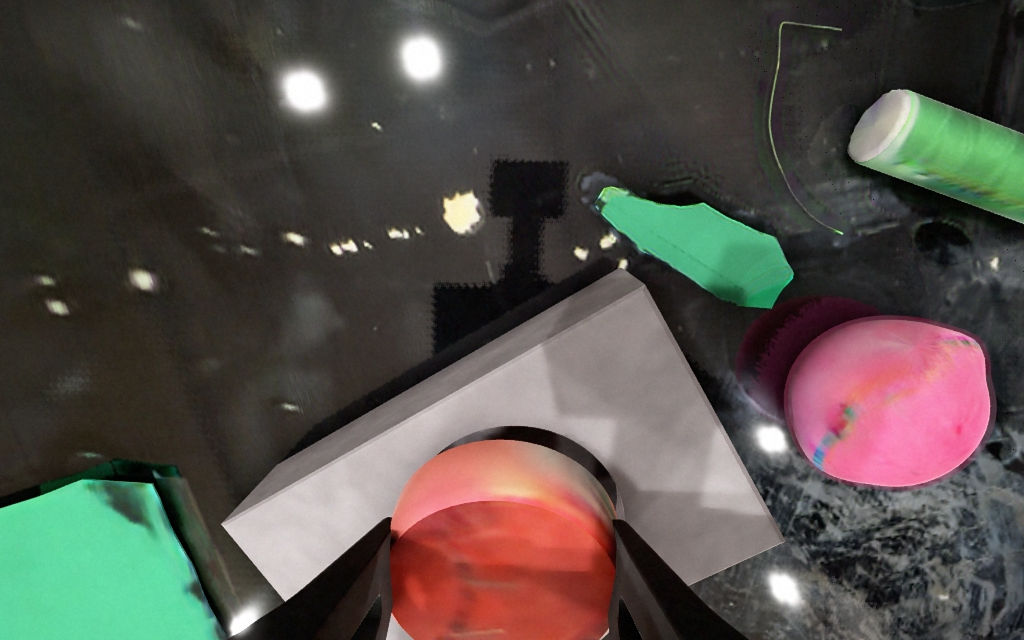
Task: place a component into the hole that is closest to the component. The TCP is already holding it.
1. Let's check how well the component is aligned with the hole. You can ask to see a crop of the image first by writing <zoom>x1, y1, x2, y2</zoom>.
<zoom>340, 250, 730, 640</zoom>
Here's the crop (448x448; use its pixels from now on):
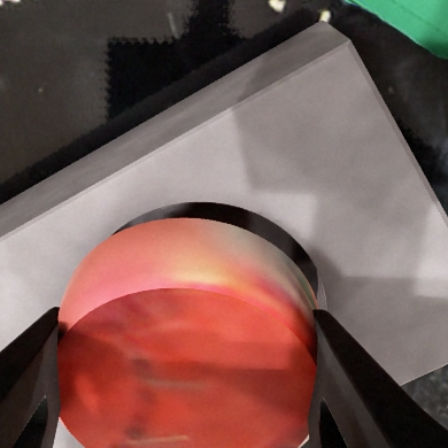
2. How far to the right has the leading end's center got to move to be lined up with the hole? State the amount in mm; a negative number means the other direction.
2
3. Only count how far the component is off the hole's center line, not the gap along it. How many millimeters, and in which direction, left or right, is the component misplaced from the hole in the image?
2 mm, left
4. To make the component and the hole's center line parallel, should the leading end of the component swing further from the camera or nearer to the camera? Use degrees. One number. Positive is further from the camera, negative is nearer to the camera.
8.0
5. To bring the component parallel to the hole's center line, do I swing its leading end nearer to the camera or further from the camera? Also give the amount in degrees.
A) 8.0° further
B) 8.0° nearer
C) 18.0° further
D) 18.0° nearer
A
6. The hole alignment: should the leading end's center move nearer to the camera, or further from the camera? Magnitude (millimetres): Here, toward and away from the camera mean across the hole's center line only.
Further, 4 mm
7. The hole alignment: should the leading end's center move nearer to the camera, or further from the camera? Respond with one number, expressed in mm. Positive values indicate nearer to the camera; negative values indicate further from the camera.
-4
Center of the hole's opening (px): [201, 316]
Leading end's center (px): [190, 318]
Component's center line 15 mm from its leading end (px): [185, 380]
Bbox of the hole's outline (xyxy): [79, 202, 326, 418]
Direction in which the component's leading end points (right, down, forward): [0.05, -0.37, 0.93]
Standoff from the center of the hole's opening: 6 mm
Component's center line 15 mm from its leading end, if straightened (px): [186, 371]
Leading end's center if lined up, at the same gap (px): [201, 335]
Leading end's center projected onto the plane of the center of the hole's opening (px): [191, 299]
